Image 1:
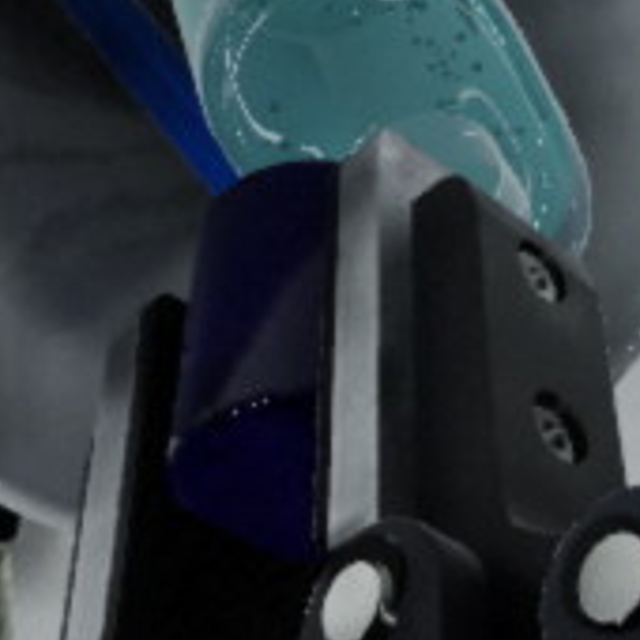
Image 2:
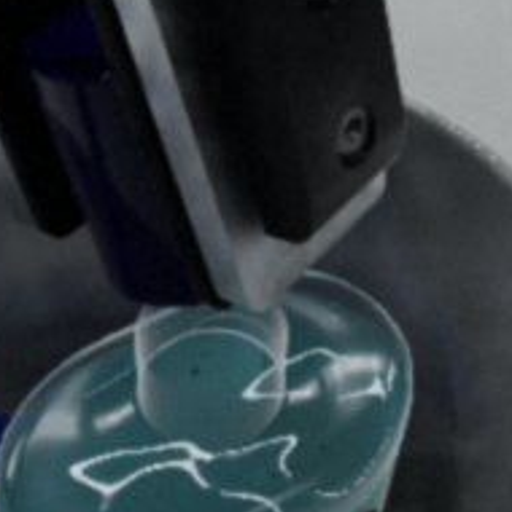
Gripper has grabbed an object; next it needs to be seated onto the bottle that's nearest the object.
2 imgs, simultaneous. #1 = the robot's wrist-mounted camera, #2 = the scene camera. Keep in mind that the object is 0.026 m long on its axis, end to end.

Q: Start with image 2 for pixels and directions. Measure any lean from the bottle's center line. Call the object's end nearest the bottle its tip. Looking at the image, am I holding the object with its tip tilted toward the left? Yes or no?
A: No
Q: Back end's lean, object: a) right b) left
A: b
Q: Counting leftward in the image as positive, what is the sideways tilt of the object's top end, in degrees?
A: 14°
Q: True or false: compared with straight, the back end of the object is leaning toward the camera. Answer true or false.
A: false
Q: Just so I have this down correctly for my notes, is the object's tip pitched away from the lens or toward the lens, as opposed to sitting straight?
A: Toward
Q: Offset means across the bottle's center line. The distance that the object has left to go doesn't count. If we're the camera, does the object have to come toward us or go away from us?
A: toward us
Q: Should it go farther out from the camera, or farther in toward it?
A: Farther in toward the camera, 12 mm.
